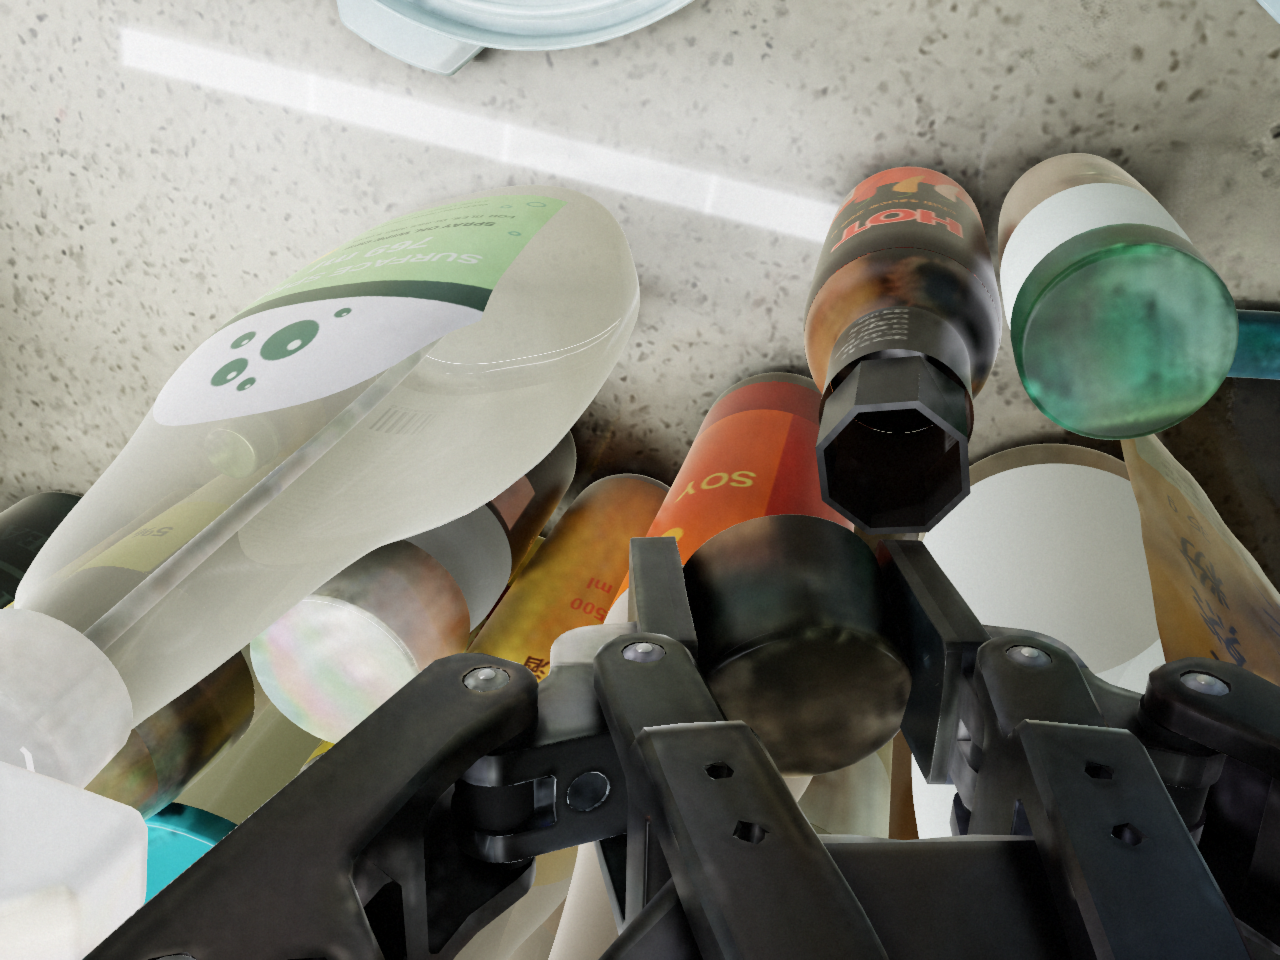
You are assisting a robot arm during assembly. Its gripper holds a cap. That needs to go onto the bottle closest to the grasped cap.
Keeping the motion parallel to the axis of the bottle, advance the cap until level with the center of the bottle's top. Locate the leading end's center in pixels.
(797, 504)
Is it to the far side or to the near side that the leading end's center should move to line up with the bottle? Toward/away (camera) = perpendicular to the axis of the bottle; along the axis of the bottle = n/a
near side
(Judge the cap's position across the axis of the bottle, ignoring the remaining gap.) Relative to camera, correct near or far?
Near
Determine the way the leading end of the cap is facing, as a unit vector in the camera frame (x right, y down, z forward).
[-0.03, -0.62, 0.78]
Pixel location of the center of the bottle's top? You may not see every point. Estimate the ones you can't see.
(892, 469)
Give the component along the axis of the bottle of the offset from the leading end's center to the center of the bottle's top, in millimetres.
29.5
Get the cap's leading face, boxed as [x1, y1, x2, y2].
[674, 512, 881, 661]
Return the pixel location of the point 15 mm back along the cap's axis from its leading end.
(790, 661)
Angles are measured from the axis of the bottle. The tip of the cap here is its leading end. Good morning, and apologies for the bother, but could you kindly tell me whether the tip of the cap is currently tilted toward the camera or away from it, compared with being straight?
Toward
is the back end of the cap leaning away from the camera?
yes
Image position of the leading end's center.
(777, 591)
